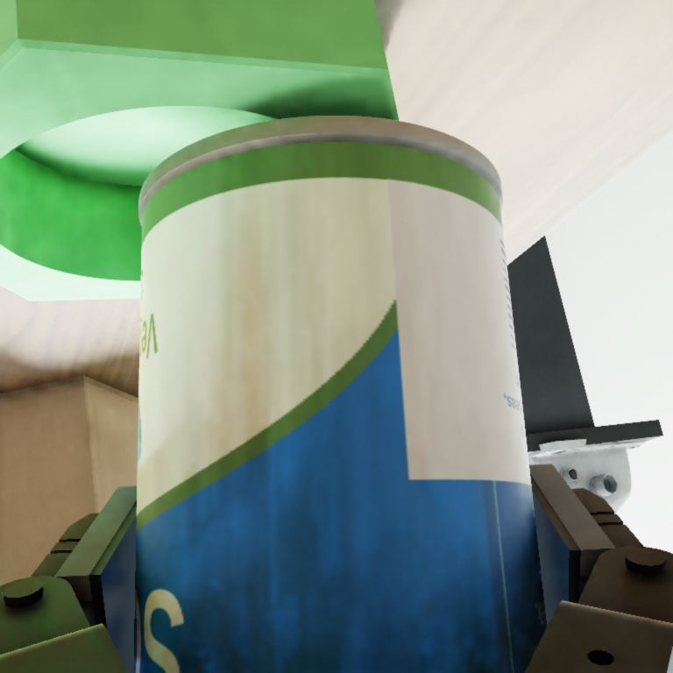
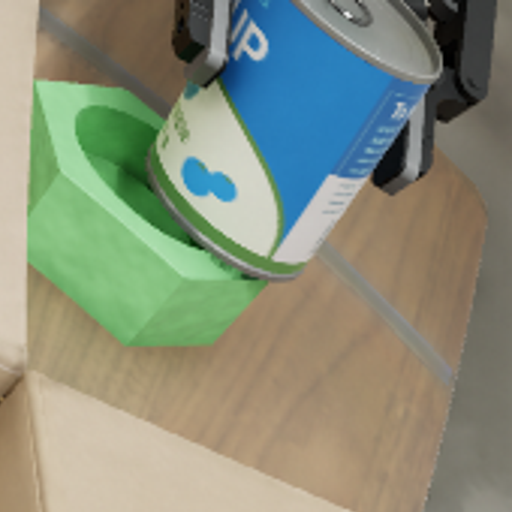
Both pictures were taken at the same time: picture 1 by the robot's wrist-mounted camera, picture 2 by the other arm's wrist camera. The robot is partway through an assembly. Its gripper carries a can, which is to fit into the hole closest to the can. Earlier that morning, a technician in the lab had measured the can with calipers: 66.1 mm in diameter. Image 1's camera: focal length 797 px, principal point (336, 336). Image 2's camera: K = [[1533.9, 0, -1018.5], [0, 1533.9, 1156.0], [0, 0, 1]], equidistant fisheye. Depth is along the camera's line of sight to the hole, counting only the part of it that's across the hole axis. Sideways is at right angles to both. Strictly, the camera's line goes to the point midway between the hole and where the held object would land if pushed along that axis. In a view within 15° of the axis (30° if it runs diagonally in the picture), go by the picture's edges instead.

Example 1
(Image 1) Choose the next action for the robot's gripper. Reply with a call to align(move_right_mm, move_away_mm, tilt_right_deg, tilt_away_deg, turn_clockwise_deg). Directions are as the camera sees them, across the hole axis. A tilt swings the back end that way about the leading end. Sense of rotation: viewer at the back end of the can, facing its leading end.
align(-27.5, 2.0, 6, -2, 0)
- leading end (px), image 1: (321, 209)
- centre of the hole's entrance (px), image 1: (172, 211)
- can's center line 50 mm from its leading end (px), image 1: (333, 480)
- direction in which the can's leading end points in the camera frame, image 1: [-0.05, -0.96, 0.27]
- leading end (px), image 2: (226, 209)
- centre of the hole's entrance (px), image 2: (156, 176)
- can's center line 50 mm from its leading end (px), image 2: (288, 111)
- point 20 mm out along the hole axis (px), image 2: (184, 139)
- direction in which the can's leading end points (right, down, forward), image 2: [0.15, 0.20, 0.97]
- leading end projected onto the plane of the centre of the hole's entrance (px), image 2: (220, 217)
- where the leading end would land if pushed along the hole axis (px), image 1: (317, 187)
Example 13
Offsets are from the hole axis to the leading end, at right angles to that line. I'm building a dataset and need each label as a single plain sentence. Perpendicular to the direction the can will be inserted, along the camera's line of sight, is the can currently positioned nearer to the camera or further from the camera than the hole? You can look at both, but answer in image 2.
It is positioned further from the camera.
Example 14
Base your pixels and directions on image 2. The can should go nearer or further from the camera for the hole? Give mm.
Nearer, 11.1 mm.
